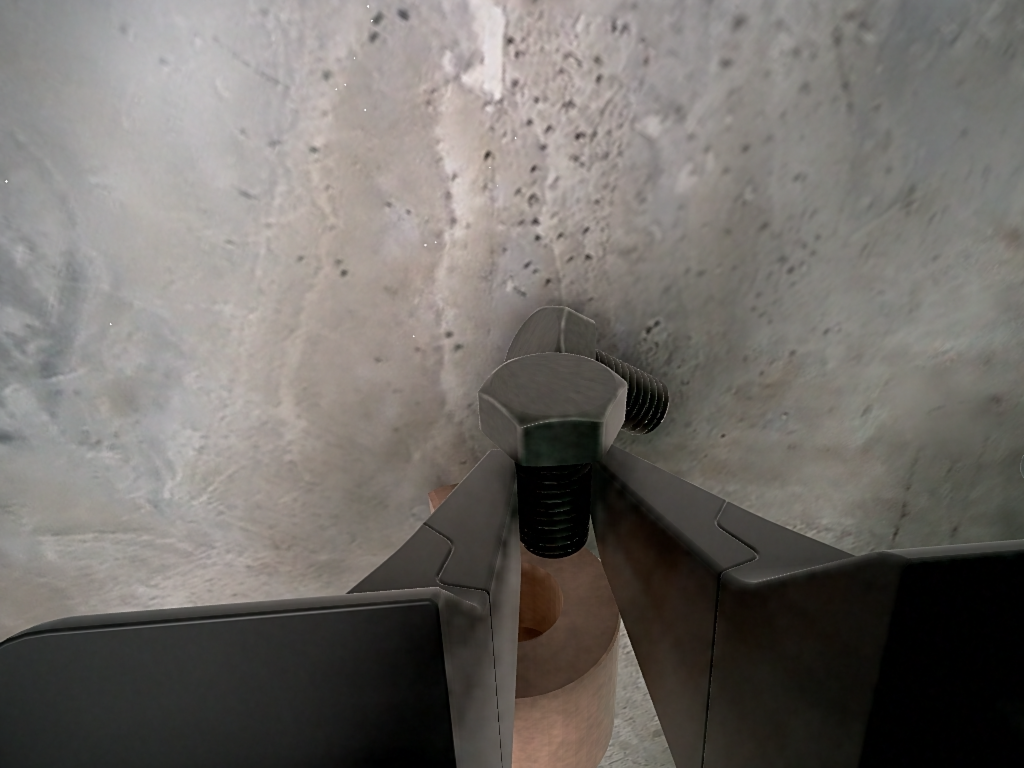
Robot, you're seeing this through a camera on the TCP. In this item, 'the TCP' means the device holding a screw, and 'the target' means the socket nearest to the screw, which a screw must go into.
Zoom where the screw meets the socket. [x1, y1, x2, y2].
[350, 320, 780, 750]
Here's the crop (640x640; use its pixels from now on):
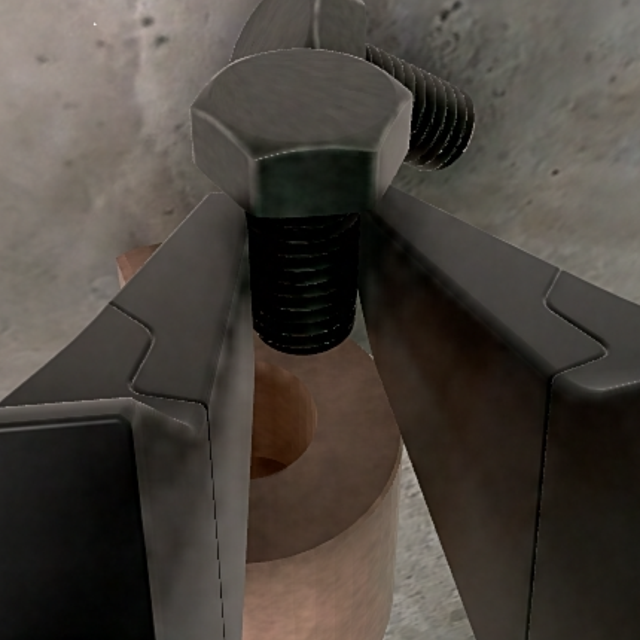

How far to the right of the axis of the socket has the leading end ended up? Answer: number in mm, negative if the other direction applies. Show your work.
Leading end at (303, 320), socket at (243, 416)
Gap along the axis ≈ 13.8 mm
Pushed straight in, it lands at (304, 396)
Its miss has a component of 61.5 px to the right
Scale that way ≈ 7.47 px/mm
Offset = 61.5 / 7.47 = 8.2 mm
Answer: +8.2

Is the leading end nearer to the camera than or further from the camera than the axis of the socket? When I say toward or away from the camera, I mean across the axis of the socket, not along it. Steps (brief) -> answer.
Leading end at (303, 320), socket at (243, 416)
Gap along the axis ≈ 13.8 mm
Pushed straight in, it lands at (304, 396)
Its miss has a component of 17.8 px further from the camera
Scale that way ≈ 5.97 px/mm
Offset = 17.8 / 5.97 = 3.0 mm
Answer: further

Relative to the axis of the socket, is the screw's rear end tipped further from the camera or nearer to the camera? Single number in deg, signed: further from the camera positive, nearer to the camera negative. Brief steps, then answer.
Leading end at (303, 320)
30 mm back along its center line: (304, 121)
If it were straight, that would be at (300, 119)
The difference has a component of 2.0 px nearer to the camera
At about 4.69 px/mm, that's 2.0 / 4.69 = 0.4 mm
Its rear end leans asin(0.4 / 30) = 1° that way, so its leading end points further from the camera
Answer: -1

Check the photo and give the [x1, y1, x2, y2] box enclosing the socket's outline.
[170, 360, 317, 479]

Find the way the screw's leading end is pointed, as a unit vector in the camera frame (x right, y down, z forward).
[0.03, 0.86, 0.50]

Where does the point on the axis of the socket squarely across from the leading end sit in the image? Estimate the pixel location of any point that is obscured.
(238, 339)

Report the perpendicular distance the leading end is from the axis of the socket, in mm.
8.8 mm
